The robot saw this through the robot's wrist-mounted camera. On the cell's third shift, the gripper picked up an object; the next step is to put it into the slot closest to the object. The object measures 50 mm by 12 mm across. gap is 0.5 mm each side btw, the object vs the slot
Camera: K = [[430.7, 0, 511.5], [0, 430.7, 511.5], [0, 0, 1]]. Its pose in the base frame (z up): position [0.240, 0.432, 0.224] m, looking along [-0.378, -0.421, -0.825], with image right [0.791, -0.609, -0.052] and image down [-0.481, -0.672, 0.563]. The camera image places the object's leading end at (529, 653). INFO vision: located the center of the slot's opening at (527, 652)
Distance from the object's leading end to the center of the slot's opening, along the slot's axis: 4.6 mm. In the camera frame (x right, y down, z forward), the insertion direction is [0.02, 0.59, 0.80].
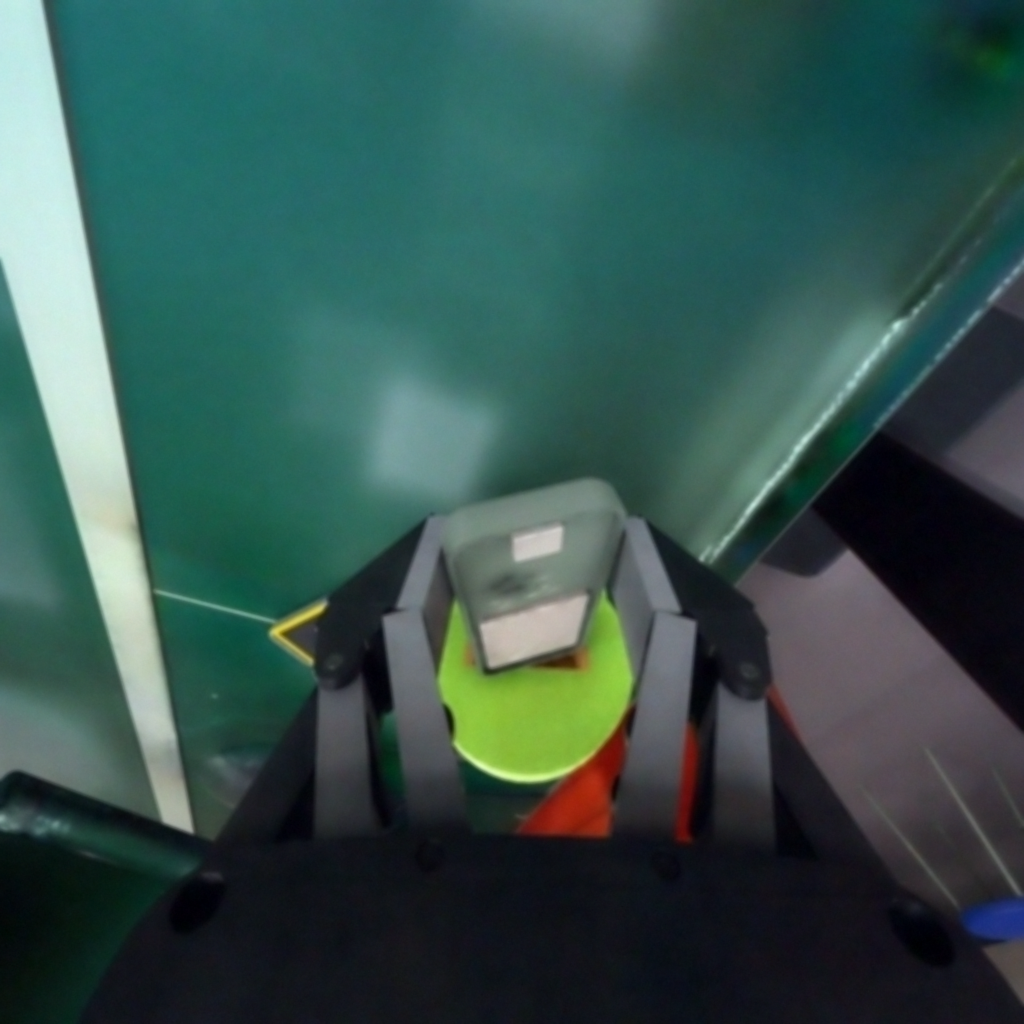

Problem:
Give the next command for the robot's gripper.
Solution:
Roll the object 18.2 degrees clockwise, as seen from its back end. Move the object 1.1 mm left and 1.6 mm to the far side. Then guide it straight in.
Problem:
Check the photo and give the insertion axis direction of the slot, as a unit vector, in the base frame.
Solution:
[-0.57, -0.75, -0.33]
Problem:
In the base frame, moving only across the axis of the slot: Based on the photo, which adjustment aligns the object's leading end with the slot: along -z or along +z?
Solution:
-z
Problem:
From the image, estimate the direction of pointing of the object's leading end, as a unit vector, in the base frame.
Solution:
[-0.57, -0.75, -0.33]
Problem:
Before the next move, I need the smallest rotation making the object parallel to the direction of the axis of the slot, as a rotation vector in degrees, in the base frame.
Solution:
[0, 0, 0]
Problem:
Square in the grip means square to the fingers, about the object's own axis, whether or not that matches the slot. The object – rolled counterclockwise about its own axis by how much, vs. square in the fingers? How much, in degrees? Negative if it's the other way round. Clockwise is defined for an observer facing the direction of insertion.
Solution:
17.3
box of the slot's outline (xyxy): [472, 638, 581, 669]
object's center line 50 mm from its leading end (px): (530, 608)
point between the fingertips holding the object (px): (534, 549)
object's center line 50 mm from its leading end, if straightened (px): (531, 609)
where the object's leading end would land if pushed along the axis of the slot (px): (529, 656)
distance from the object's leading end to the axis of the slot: 1.9 mm
